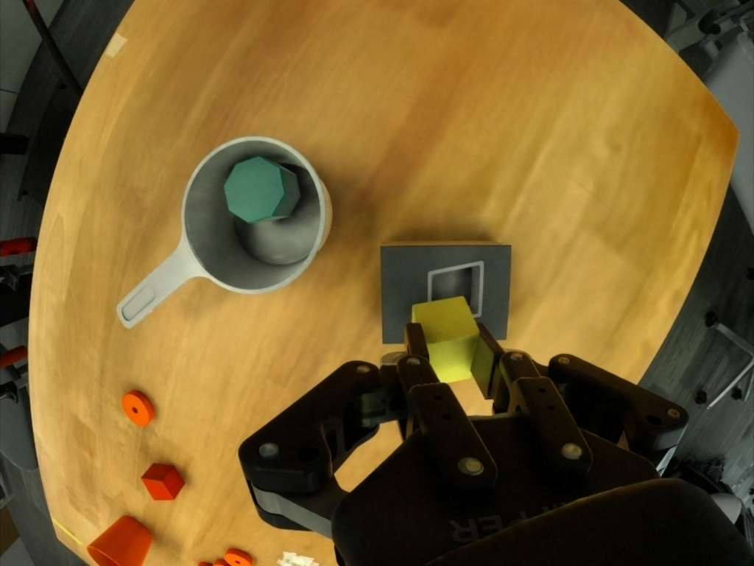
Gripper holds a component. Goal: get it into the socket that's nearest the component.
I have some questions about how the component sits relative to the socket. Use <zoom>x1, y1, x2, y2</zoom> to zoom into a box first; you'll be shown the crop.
<zoom>360, 240, 530, 410</zoom>
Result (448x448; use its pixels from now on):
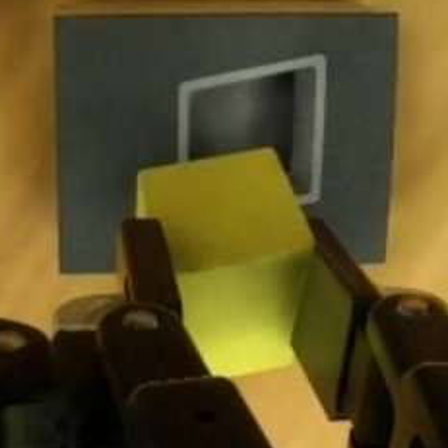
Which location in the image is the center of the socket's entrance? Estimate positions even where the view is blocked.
(251, 143)
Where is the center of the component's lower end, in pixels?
(201, 213)
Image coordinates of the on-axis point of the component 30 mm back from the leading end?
(223, 311)
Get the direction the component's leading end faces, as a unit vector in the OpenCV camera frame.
[0.00, -0.51, 0.86]
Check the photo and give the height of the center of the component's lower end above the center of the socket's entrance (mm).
20 mm
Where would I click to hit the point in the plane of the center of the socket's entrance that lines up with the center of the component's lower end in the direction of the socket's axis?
(189, 187)
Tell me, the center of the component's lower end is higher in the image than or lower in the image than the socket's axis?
Lower
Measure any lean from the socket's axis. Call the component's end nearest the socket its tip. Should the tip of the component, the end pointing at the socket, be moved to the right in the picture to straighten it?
Yes
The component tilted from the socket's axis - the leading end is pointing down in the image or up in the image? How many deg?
Up, 19.6°
